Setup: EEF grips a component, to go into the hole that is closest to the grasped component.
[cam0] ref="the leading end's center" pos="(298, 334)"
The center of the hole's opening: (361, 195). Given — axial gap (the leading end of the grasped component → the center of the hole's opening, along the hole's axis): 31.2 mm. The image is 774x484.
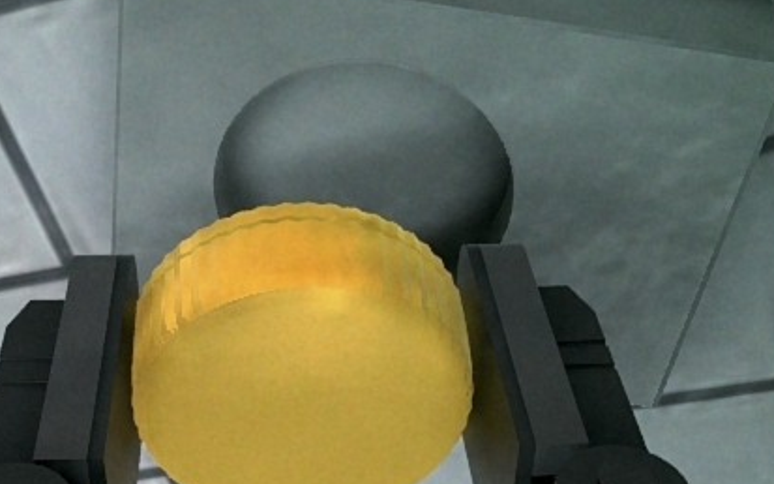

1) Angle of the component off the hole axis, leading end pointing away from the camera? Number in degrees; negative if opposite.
-2
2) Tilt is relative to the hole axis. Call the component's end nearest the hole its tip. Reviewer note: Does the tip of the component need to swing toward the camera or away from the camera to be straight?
The tip needs to swing 2° away from the camera.
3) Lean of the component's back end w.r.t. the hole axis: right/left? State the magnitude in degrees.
right, 9°
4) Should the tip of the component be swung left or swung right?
It should be swung right.
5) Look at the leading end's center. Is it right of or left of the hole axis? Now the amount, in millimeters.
left, 5.6 mm
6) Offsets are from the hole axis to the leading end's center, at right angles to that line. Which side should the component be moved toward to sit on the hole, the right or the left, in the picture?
right
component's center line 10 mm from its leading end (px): (302, 393)
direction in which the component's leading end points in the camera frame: [-0.04, -0.66, 0.75]
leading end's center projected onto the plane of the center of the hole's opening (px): (321, 193)
